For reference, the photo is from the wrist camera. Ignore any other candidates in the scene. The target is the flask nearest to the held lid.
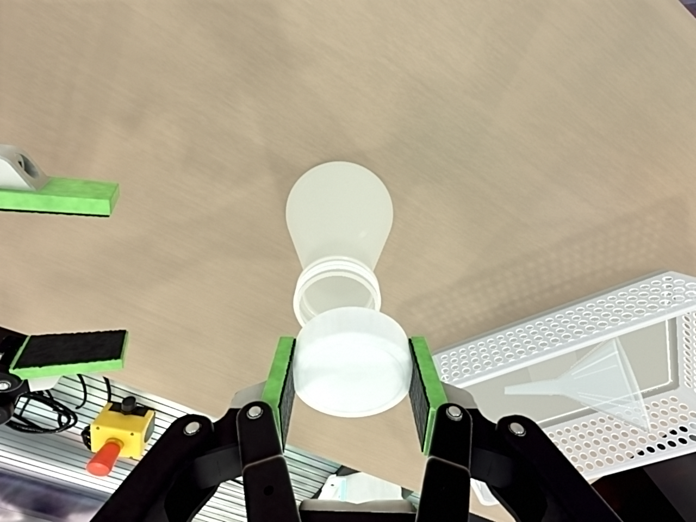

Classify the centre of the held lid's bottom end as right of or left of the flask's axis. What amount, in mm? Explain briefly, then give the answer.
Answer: Leading end at (351, 349), flask at (337, 309)
Gap along the axis ≈ 23.3 mm
Pushed straight on, it lands at (350, 320)
Its miss has a component of 12.8 px right
Scale that way ≈ 1.85 px/mm
Offset = 12.8 / 1.85 = 6.9 mm
Final answer: Right, 6.9 mm
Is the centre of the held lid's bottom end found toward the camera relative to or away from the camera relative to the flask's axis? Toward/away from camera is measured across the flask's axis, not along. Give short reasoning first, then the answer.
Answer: Leading end at (351, 349), flask at (337, 309)
Gap along the axis ≈ 23.3 mm
Pushed straight on, it lands at (350, 320)
Its miss has a component of 11.2 px away from the camera
Scale that way ≈ 1.53 px/mm
Offset = 11.2 / 1.53 = 7.3 mm
Final answer: Away
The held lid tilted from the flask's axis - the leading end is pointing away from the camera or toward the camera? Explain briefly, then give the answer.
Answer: If it were straight, the held lid would be seen about 41° from end-on
It's seen about 46° from end-on
Its tail end leans 46 - 41 = 5° away from the camera, so its leading end points toward the camera
Final answer: Toward
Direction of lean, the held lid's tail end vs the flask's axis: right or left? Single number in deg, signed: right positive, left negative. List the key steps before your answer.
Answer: Leading end at (351, 349)
10 mm back along its center line: (352, 365)
If it were straight, that would be at (352, 364)
The difference has a component of 0.3 px left
At about 2.18 px/mm, that's 0.3 / 2.18 = 0.1 mm
Its tail end leans asin(0.1 / 10) = 1° that way, so its leading end points right
Final answer: -1
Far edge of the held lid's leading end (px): (351, 386)
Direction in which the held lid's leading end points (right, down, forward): [0.00, -0.52, 0.85]
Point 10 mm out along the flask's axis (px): (337, 320)
